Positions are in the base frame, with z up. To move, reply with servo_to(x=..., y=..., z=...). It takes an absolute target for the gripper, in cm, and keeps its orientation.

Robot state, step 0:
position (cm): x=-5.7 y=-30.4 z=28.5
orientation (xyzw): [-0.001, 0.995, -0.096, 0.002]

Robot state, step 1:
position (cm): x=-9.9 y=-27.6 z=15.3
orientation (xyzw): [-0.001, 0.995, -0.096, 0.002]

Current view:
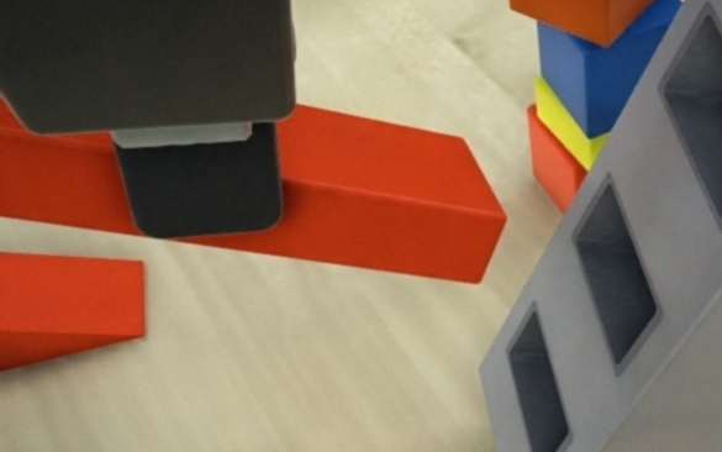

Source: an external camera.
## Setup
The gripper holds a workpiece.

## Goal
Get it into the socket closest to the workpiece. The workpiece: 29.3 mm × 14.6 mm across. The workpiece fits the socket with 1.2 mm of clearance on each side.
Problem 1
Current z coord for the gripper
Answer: 15.3 cm

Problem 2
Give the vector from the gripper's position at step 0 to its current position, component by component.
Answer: x=-4.2 y=2.8 z=-13.2
